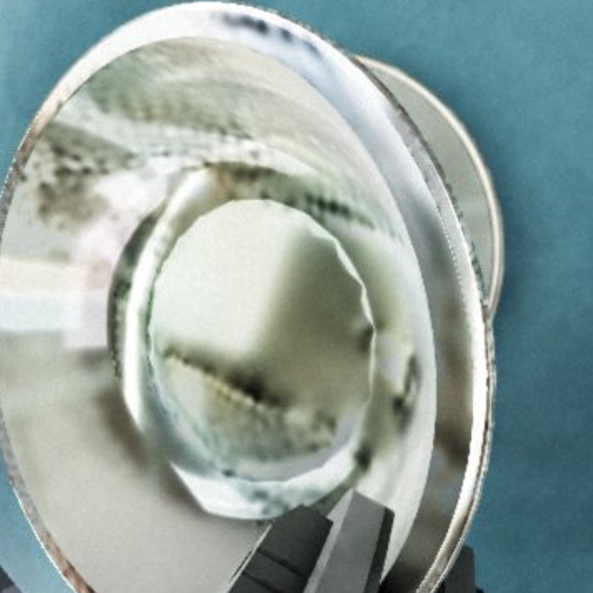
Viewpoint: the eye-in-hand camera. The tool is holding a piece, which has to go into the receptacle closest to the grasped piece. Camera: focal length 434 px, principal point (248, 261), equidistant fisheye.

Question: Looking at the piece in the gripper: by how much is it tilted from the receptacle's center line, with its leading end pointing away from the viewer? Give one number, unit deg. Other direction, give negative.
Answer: -7
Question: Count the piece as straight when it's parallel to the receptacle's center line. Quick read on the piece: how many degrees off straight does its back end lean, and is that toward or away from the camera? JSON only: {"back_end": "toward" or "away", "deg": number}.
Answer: {"back_end": "away", "deg": 7}
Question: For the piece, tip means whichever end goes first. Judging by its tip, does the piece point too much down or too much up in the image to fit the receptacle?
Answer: down
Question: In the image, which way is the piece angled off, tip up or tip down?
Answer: Tip down
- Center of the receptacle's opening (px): (282, 250)
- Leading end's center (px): (241, 344)
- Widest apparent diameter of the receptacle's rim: 384 px
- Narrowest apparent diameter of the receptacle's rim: 354 px
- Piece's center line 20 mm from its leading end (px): (182, 352)
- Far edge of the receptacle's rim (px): (140, 291)
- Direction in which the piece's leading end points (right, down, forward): [0.62, 0.05, 0.78]
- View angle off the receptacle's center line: 25°
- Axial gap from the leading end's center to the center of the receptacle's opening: 34.8 mm
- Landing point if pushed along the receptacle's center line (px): (297, 320)
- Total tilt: 10°
